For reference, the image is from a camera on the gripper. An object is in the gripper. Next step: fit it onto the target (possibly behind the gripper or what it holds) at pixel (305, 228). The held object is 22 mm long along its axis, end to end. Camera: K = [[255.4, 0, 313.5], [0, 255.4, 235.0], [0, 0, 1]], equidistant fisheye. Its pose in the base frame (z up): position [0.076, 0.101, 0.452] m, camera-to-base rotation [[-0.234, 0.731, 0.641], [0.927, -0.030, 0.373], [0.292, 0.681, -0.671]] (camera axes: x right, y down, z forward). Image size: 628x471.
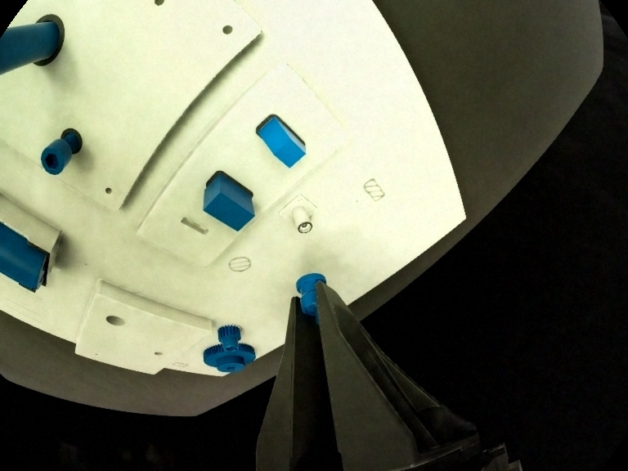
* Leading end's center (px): [310, 281]
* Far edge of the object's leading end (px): [313, 288]
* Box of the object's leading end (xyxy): [295, 272, 325, 289]
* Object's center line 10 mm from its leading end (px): [314, 299]
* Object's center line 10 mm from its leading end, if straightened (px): [316, 298]
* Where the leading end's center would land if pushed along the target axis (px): [293, 234]

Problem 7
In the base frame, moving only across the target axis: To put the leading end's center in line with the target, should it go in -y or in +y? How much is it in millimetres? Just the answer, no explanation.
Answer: +y, 5.8 mm

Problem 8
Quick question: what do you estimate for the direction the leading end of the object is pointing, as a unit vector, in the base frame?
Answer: [-0.06, 0.07, -1.00]

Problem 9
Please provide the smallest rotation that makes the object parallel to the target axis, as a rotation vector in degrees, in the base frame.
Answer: [-4, -4, 0]

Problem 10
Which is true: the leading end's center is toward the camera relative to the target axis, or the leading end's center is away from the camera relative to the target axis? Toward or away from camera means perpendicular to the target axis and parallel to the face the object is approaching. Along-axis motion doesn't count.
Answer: Away

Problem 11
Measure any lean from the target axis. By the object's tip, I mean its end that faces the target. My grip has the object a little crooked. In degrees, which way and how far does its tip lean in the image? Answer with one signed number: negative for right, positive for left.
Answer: -5°

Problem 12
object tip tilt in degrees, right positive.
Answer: 5

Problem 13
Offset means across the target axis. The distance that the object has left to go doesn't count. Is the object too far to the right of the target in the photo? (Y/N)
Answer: N
